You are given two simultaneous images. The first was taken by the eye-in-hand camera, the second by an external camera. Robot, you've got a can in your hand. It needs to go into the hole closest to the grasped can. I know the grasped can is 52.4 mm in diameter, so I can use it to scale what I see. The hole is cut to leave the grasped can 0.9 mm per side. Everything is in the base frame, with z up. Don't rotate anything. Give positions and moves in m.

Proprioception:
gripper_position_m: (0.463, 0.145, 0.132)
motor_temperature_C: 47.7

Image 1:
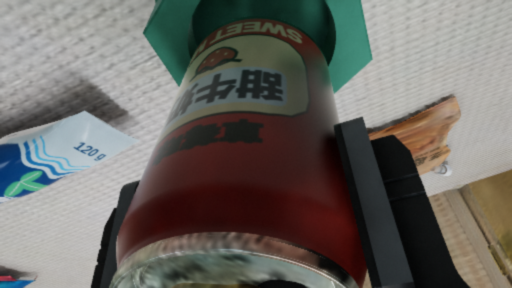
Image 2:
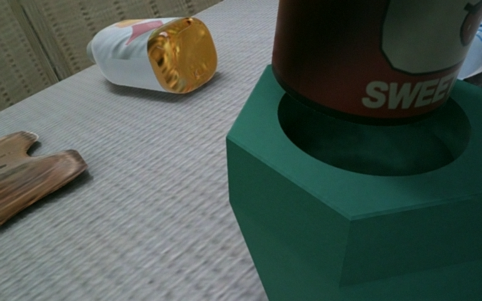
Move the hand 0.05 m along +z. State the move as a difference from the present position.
(0.000, 0.000, 0.050)
